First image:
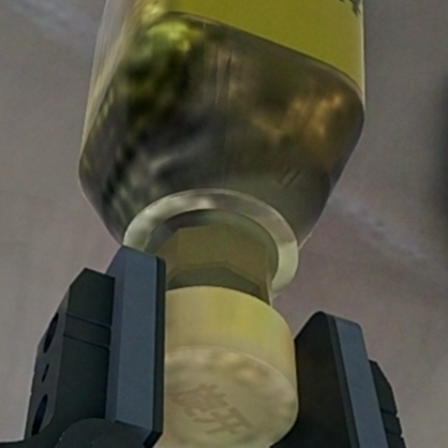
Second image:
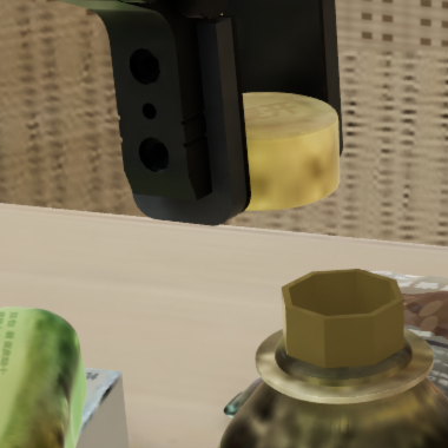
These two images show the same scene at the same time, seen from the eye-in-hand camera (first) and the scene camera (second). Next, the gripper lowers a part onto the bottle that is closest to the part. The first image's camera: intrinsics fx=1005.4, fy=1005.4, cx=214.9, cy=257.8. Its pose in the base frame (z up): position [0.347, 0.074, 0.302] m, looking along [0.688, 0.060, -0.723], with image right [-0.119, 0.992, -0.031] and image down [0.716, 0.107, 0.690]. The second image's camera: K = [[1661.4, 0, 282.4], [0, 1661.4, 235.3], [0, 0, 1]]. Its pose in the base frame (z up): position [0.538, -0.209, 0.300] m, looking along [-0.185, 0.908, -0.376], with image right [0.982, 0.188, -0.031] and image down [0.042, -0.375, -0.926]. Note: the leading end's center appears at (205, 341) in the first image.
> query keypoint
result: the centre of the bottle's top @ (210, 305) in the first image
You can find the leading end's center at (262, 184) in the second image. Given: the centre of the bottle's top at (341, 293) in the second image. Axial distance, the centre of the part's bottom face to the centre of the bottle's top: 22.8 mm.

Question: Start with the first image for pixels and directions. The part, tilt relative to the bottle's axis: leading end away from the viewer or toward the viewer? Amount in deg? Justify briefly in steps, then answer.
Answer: Leading end at (205, 341)
10 mm back along its center line: (203, 389)
If it were straight, that would be at (203, 388)
The difference has a component of 1.2 px away from the viewer
At about 3.91 px/mm, that's 1.2 / 3.91 = 0.3 mm
Its tail end leans asin(0.3 / 10) = 2° that way, so its leading end points toward the viewer
Answer: 2° toward
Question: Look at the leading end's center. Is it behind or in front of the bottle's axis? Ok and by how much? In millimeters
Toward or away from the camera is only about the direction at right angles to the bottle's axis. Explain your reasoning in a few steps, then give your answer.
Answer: The first image: leading end at (205, 341), bottle at (210, 305)
The second image: leading end at (262, 184), bottle at (341, 293)
Let g be the gap along the axis, d the offset away from the first image's camera, and s the offset to the right in the first image
s ≈ -0.6 mm
In the first image it looks 6.2 mm out along the axis: 0.72 g + 0.69 d = 6.2
In the second image it looks -14.9 mm across the axis (right is positive): 1.0 d + 0.08 s = -14.9
Solving: g = 22.8 mm, d = -14.9 mm
Answer: 14.9 mm in front
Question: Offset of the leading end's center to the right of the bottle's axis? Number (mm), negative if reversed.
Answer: -0.6
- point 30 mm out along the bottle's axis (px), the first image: (204, 429)
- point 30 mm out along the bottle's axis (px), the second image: (338, 148)
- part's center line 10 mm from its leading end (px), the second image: (261, 135)
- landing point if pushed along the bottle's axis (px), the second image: (266, 293)
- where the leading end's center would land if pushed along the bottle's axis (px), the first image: (210, 249)
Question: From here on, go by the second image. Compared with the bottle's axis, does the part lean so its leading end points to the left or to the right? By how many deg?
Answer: 2° left
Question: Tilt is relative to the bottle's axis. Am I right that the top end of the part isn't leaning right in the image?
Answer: No
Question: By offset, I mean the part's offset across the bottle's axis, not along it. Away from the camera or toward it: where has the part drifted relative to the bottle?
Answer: Away from it
